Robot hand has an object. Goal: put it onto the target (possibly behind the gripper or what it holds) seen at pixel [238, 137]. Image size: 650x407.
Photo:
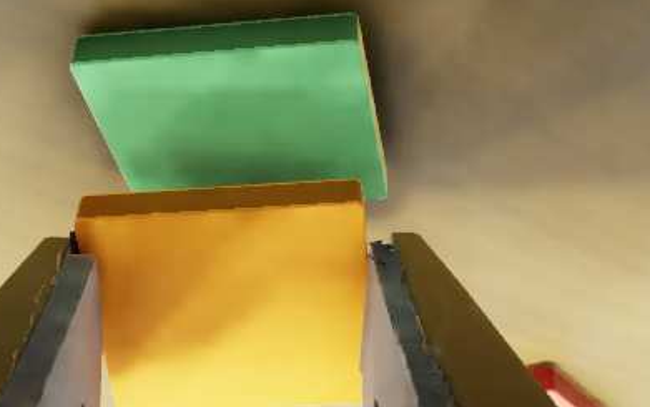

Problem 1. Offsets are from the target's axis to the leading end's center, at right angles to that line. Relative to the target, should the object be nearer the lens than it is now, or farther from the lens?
Nearer
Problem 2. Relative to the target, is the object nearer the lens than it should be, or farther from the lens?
Farther
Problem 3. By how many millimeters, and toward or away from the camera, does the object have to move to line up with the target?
11.1 mm toward the camera.
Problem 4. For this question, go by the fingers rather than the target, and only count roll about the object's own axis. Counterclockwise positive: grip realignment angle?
-6°
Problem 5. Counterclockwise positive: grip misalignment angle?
+6°
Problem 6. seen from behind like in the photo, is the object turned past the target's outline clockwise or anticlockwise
clockwise
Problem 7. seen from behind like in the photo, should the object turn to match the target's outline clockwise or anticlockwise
anticlockwise
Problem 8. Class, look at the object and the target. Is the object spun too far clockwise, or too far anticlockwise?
clockwise
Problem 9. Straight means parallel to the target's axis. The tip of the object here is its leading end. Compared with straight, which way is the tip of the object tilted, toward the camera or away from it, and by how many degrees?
Away from the camera, 18°
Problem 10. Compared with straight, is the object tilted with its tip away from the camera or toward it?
It's tilted with its tip away from the camera.
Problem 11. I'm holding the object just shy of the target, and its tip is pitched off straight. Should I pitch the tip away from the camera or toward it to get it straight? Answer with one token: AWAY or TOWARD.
TOWARD
